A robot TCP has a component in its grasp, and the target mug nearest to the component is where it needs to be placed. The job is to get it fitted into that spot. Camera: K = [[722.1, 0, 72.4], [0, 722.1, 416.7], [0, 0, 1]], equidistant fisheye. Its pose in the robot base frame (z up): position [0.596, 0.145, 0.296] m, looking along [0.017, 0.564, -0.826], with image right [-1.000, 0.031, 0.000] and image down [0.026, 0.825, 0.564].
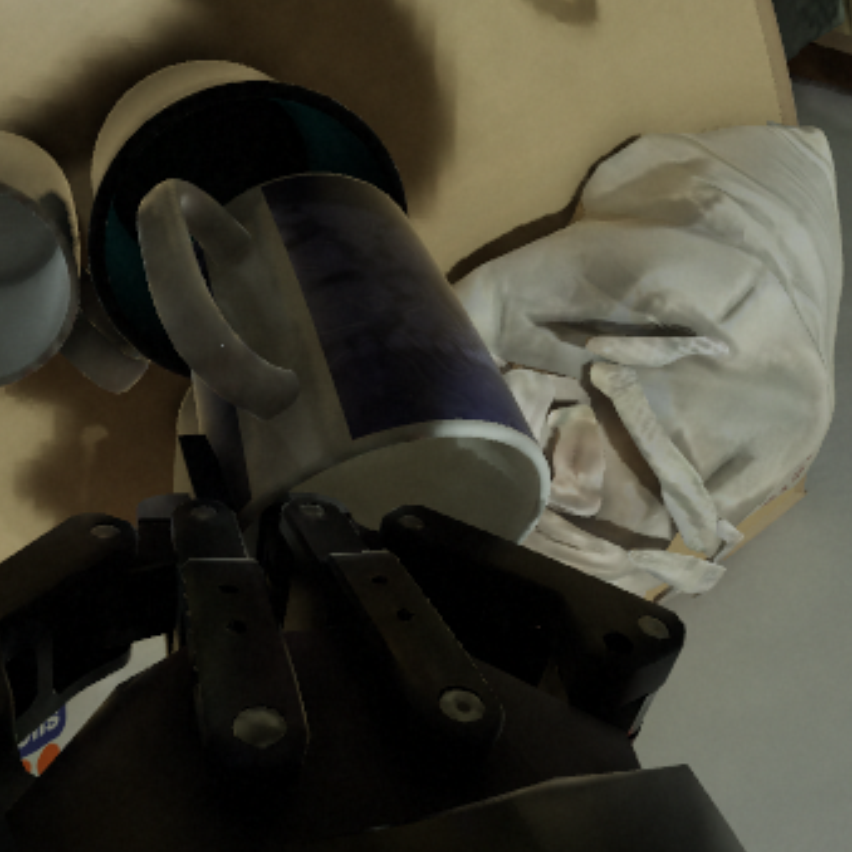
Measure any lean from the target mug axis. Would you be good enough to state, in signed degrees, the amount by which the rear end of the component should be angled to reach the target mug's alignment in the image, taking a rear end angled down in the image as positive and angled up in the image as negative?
-13°
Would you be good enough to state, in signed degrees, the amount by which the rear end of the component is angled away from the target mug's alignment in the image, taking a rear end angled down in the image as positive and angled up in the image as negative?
+13°
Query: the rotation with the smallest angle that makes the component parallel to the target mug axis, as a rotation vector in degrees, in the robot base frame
[13, 0, 0]
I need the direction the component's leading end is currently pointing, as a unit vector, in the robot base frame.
[0.00, -0.23, -0.97]
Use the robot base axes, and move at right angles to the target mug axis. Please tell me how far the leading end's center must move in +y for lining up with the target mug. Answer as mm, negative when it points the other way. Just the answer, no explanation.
-6.0
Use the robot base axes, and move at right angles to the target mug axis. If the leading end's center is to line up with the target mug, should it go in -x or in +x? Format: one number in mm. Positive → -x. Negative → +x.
-12.0
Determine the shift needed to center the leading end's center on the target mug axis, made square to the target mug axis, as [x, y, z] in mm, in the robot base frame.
[12.0, -6.0, 0.0]
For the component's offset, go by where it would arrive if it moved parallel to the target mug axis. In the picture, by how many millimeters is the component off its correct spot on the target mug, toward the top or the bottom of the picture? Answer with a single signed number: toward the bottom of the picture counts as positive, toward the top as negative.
+5.6 mm
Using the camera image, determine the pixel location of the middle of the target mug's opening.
(256, 248)
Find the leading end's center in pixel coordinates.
(301, 280)
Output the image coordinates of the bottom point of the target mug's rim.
(239, 379)
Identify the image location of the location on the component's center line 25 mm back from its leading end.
(322, 335)
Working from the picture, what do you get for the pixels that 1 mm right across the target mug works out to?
3.1
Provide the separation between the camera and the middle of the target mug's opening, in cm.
22.6 cm
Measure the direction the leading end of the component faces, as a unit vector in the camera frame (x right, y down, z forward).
[0.00, -0.74, 0.67]
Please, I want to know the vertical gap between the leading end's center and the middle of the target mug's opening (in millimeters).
10.6
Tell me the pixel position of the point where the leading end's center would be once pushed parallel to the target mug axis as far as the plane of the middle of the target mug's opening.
(291, 266)
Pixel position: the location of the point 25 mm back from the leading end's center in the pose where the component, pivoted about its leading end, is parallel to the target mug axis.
(325, 317)
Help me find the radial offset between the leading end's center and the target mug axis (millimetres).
13.4
